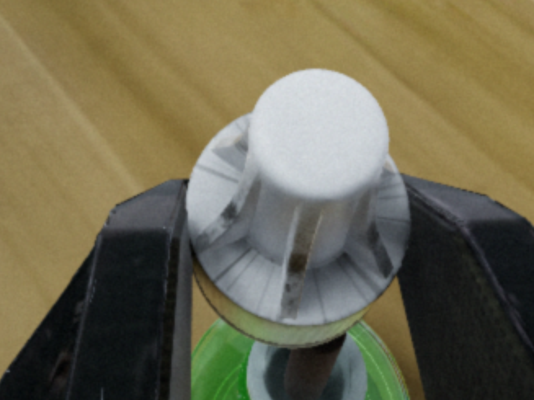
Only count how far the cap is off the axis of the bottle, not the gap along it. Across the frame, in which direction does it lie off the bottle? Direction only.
left
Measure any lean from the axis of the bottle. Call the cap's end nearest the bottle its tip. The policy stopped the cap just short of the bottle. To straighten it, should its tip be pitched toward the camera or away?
Its tip should be pitched toward the camera.
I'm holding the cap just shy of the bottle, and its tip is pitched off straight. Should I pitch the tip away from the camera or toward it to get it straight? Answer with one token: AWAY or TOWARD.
TOWARD
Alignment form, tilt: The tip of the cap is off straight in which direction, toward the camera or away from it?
The tip is off straight by 9° away from the camera.
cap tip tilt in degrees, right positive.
-2
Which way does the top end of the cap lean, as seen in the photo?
Right
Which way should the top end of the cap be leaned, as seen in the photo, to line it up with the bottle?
Left
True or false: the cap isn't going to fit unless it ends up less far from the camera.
True
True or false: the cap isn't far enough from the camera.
False
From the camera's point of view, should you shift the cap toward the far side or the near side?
The near side
